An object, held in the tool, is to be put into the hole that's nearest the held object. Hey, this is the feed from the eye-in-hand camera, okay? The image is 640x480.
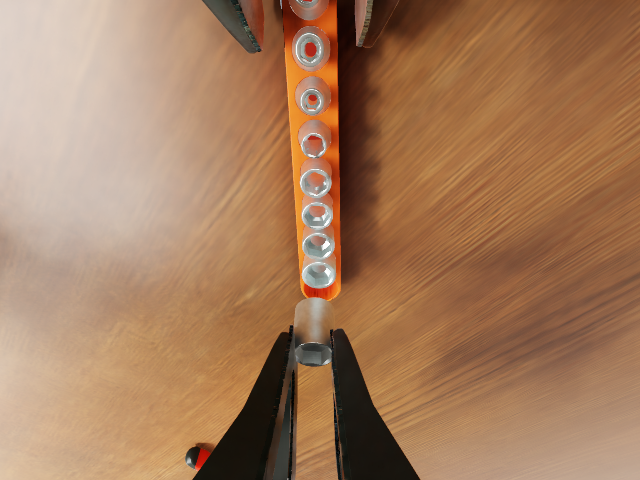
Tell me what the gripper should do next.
Swing the object's back end 5 degrees toward the viewer, pivoting on its leading end. Shift the object 2 mm to the right and 5 mm away from the viewer. Then guide it straight in.
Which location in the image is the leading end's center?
(314, 309)
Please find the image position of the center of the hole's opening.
(320, 288)
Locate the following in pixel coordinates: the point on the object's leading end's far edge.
(314, 321)
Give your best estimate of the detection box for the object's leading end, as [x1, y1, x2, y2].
[295, 296, 334, 321]
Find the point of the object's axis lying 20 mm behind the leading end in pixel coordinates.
(313, 354)
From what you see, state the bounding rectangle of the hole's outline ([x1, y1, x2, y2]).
[303, 275, 338, 300]
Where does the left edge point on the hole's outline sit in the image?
(303, 288)
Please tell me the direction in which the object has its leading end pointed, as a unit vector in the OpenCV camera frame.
[0.01, -0.61, 0.79]
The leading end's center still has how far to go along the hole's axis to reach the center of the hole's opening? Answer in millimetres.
18 mm
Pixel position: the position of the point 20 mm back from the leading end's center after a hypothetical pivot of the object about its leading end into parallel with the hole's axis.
(313, 351)
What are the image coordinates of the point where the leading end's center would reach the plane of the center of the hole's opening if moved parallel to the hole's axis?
(315, 280)
